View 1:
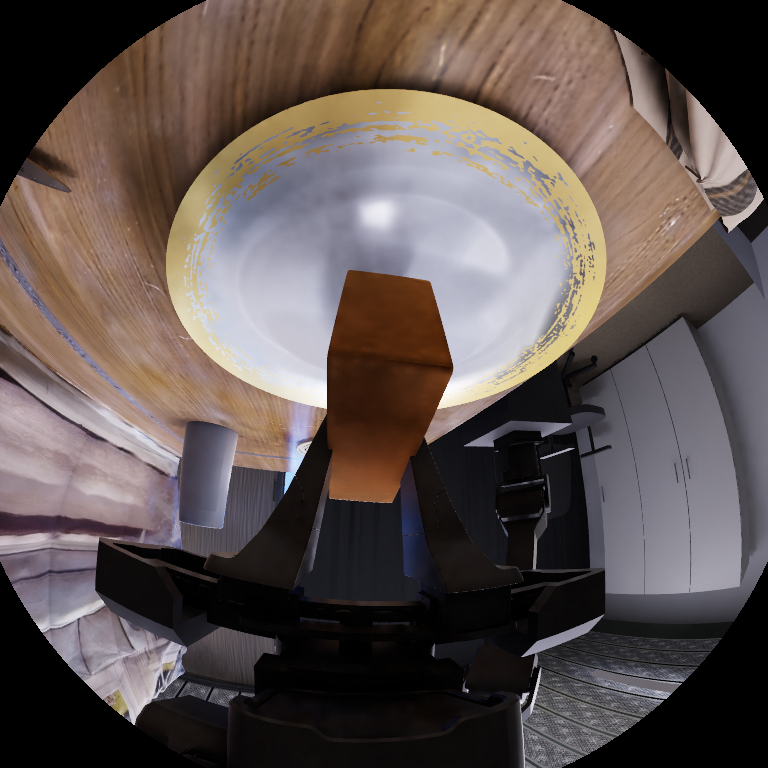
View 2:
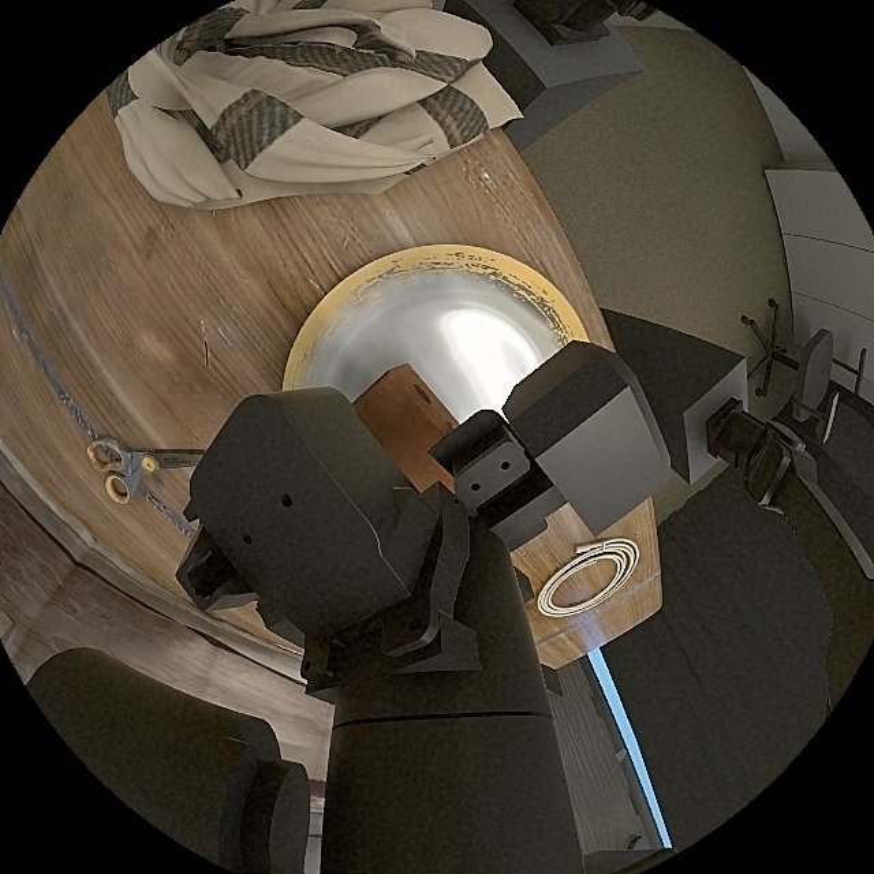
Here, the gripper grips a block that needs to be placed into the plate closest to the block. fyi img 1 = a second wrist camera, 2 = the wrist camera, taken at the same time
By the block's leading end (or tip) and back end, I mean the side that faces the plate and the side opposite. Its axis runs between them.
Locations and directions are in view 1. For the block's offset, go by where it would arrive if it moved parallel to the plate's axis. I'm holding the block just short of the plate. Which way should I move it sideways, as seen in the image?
Right.

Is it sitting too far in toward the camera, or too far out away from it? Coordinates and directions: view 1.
Too far in toward the camera

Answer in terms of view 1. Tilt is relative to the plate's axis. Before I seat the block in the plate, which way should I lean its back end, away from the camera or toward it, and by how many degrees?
Away from the camera, by 17.6 degrees.
